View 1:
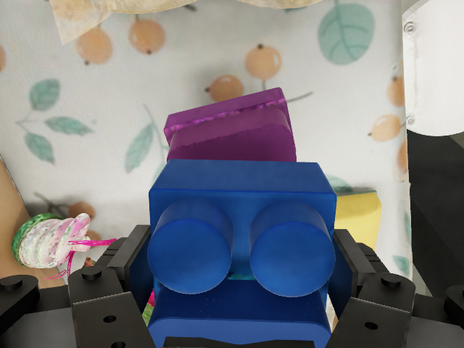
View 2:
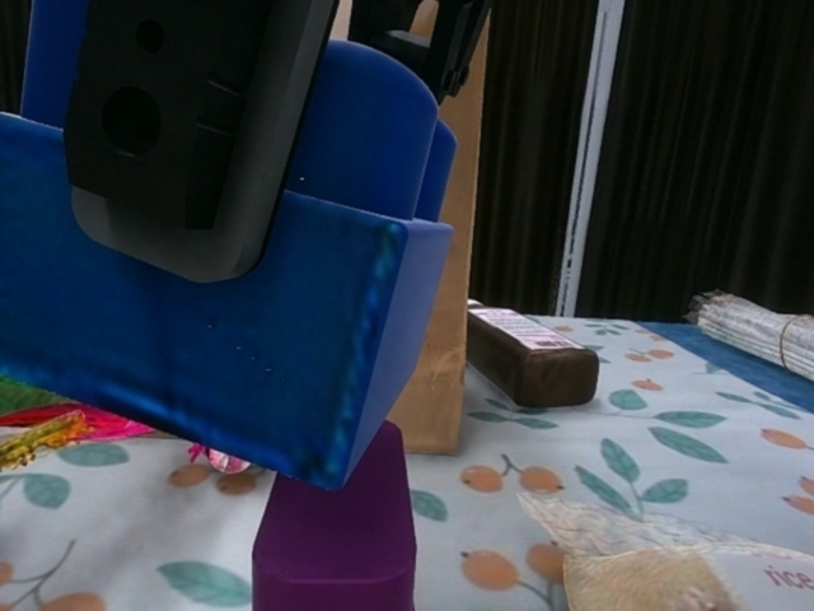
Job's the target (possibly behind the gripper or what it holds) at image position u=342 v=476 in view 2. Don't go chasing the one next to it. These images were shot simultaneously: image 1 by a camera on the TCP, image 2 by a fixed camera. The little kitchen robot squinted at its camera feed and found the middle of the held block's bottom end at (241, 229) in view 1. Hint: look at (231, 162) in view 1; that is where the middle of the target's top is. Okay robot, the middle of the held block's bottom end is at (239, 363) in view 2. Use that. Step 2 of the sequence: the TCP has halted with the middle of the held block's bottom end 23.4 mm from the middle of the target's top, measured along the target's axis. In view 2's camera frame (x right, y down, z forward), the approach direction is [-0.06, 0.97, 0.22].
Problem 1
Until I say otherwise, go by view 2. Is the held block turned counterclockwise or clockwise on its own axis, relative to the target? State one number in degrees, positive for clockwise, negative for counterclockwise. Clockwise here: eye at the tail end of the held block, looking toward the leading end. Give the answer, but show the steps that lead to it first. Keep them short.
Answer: Across its leading end, its midline runs from (101, 317) to (389, 412)
Matched to the target, that would run from (73, 326) to (393, 396)
So it's rolled about 15° clockwise
Answer: +15

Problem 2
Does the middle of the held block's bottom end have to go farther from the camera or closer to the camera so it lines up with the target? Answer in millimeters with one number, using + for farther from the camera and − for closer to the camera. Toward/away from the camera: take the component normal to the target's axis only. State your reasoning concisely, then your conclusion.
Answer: View 2: leading end at (239, 363), target at (342, 476)
View 1: leading end at (241, 229), target at (231, 162)
Let g be the gap along the axis, d the offset away from view 2's camera, and s the offset to the right in view 2
s ≈ -20.6 mm
In view 2 it looks 21.1 mm out along the axis: 0.86 g + 0.51 d + 0.05 s = 21.1
In view 1 it looks 3.0 mm across the axis (right is positive): -0.94 d - 0.34 s = 3.0
Solving: g = 23.2 mm, d = 4.3 mm
Answer: -4.3

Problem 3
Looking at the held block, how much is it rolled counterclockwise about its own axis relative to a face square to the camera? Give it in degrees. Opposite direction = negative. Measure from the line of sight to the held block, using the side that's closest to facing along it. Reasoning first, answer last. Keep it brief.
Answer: Across its leading end, its midline runs from (101, 317) to (389, 412)
Square to the camera, that would run from (60, 334) to (390, 386)
So it's rolled about 25° clockwise
Answer: -25

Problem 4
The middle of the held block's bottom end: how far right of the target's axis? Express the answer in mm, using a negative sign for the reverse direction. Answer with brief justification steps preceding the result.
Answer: Leading end at (239, 363), target at (342, 476)
Gap along the axis ≈ 23.4 mm
Pushed straight on, it lands at (240, 470)
Its miss has a component of 102.2 px left
Scale that way ≈ 4.97 px/mm
Offset = 102.2 / 4.97 = 20.6 mm
Answer: -20.6

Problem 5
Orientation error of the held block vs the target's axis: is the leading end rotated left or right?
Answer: Left

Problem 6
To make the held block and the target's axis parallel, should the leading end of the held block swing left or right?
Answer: Right
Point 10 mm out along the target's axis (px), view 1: (232, 172)
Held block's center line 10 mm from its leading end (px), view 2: (249, 314)
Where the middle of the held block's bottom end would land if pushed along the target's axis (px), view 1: (239, 200)
